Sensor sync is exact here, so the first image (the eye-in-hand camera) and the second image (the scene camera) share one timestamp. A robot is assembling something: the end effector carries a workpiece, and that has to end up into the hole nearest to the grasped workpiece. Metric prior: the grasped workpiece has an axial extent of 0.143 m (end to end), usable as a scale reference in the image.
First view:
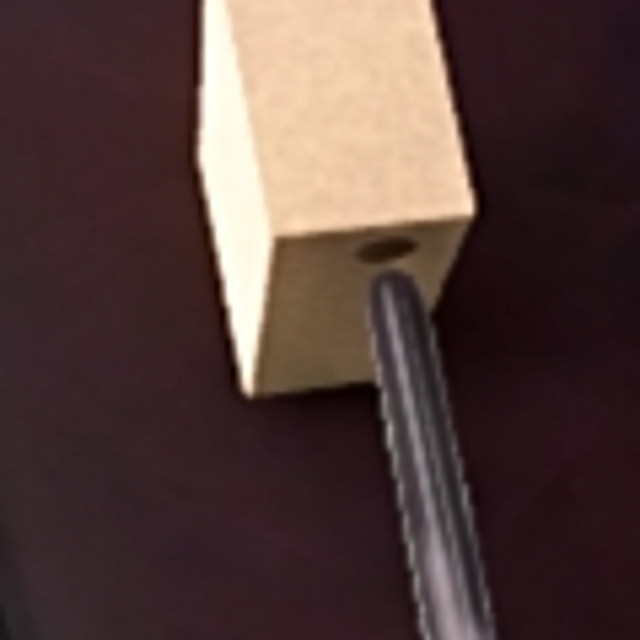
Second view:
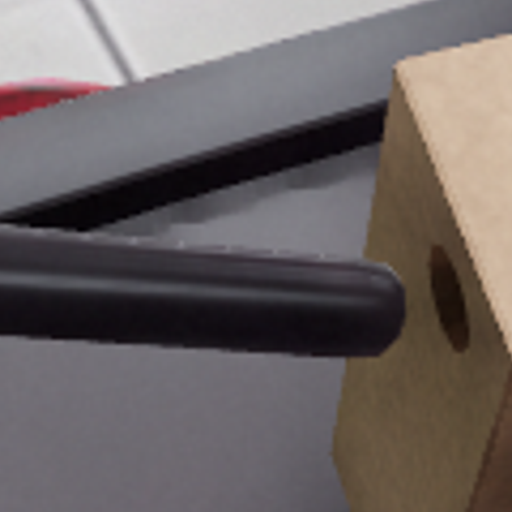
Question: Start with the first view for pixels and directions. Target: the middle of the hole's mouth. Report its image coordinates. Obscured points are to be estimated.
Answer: (385, 250)
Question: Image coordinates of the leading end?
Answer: (392, 285)
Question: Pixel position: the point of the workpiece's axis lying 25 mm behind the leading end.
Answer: (416, 411)
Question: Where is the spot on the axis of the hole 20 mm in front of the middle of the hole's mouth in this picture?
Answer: (411, 375)
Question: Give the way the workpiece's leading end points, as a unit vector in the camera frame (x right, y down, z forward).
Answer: [-0.20, -0.82, 0.54]
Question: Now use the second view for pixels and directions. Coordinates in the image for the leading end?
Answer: (384, 310)
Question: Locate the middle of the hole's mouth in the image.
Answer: (448, 299)
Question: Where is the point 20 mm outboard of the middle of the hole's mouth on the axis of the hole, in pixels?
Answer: (228, 355)
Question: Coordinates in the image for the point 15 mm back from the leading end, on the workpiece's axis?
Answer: (231, 298)
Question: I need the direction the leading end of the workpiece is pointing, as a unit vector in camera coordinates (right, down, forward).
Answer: [0.87, 0.06, 0.48]
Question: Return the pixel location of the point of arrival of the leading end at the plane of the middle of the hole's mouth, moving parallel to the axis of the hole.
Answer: (448, 294)
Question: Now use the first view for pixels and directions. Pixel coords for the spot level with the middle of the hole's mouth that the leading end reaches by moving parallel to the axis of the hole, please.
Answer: (385, 249)
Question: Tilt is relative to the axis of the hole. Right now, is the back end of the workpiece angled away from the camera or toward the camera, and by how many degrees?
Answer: Toward the camera, 25 degrees
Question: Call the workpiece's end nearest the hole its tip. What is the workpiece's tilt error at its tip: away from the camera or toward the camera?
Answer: The tip is off by 25° away from the camera.
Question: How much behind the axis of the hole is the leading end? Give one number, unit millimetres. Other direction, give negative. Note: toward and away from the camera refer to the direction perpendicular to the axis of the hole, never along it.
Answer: -0.7
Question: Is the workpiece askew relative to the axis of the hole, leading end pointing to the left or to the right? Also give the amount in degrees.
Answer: 1° right
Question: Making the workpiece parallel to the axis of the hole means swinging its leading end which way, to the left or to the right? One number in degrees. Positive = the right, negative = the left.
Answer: -1
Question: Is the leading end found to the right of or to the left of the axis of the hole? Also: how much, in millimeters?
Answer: 0.1 mm left
